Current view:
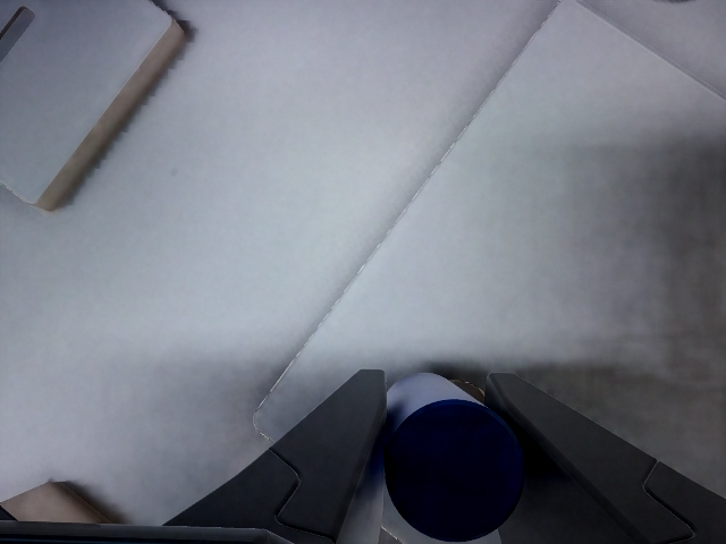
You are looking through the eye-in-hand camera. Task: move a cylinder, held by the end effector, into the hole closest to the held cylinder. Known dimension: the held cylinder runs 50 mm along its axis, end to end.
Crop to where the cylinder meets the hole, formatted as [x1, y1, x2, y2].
[280, 294, 530, 544]
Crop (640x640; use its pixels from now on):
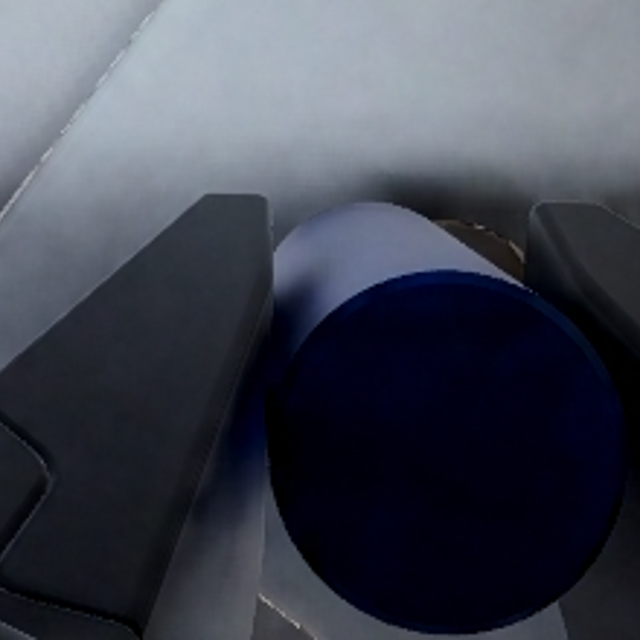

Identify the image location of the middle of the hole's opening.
(444, 336)

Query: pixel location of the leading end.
(367, 312)

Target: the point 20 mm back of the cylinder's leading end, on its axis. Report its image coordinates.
(390, 352)

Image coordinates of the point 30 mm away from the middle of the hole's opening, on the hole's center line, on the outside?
(481, 410)

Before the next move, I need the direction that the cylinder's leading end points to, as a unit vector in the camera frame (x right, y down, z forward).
[0.02, 0.08, 1.00]

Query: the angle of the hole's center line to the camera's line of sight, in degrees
9

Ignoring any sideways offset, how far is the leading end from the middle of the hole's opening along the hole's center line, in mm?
Unclear from nearly end-on: about 0 to 9 mm. A side view would help.

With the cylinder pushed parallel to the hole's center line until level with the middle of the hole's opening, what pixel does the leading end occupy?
(367, 308)

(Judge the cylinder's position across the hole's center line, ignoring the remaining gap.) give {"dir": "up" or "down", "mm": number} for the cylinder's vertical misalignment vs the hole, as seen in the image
{"dir": "up", "mm": 2.0}

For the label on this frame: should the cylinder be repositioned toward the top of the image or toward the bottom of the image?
Bottom

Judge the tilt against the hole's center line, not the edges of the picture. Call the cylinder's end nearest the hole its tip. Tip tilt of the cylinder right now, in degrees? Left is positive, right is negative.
+3°

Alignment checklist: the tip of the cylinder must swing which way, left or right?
right

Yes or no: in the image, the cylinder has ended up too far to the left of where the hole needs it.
Yes

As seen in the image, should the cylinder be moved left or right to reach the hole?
Right
